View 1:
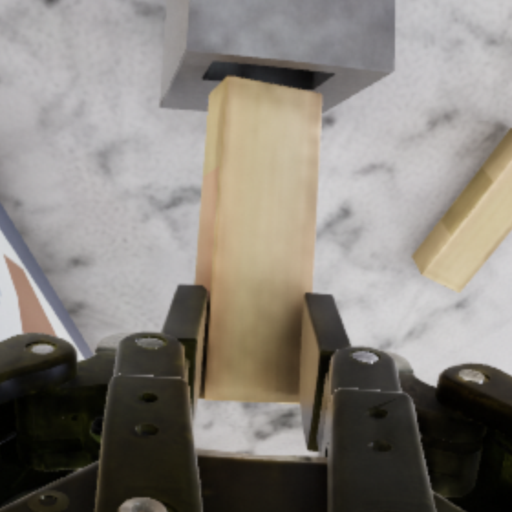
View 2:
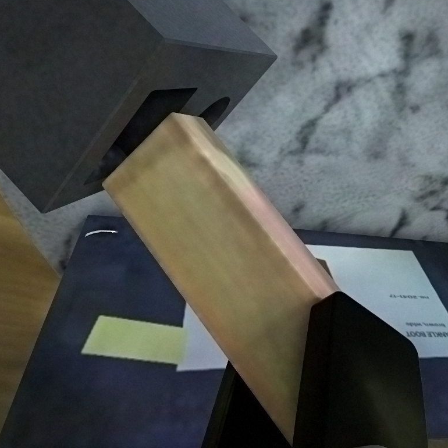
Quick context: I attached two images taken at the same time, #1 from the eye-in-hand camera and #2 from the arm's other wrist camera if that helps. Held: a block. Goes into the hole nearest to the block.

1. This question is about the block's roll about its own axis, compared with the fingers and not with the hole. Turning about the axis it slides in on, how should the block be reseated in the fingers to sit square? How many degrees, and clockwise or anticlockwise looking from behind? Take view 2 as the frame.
18.3 degrees anticlockwise
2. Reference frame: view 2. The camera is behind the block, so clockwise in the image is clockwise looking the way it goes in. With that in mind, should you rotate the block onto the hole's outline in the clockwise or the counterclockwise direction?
Rotate it in the counterclockwise direction.
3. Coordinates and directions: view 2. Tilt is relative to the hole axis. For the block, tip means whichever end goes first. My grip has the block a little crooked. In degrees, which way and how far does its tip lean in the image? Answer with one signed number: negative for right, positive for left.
-5.7°
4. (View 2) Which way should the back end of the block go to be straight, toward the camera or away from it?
Away from the camera, by 4.6°.
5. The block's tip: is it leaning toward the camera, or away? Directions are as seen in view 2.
away
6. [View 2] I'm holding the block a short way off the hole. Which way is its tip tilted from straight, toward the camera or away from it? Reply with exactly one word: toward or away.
away
